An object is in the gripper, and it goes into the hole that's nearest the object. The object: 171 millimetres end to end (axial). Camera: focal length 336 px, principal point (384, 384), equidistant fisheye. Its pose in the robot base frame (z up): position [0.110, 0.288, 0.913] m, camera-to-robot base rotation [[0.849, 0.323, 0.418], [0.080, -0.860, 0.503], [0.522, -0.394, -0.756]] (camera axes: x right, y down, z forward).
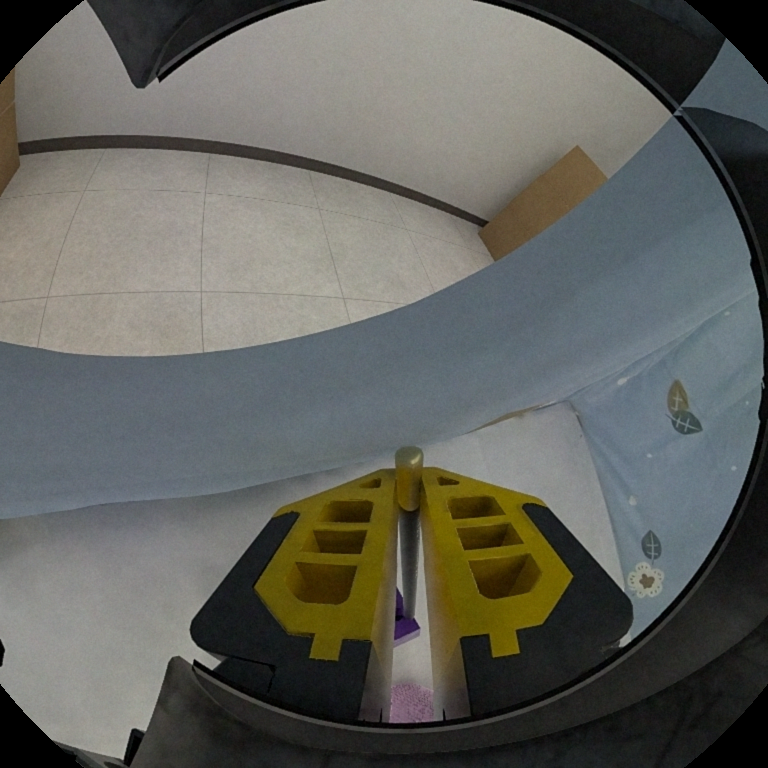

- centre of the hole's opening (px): (396, 614)
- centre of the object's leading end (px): (409, 615)
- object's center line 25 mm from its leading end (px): (409, 606)
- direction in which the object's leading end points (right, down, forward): [0.06, 0.79, 0.61]
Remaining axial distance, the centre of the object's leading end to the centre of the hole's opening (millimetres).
Unclear from nearly end-on: about 0 to 8 mm. A look from the side would settle it.
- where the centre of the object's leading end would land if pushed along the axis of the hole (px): (409, 616)
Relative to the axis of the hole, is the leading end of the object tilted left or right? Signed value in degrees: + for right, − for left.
-1
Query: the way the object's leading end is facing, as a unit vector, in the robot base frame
[0.56, -0.37, -0.74]
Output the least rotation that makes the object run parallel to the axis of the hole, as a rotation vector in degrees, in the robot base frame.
[1, 0, 1]
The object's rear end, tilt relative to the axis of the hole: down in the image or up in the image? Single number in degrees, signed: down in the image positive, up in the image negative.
-1
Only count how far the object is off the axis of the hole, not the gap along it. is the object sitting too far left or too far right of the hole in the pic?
too far right
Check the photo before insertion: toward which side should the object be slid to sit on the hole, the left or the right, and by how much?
The left, 8.4 mm
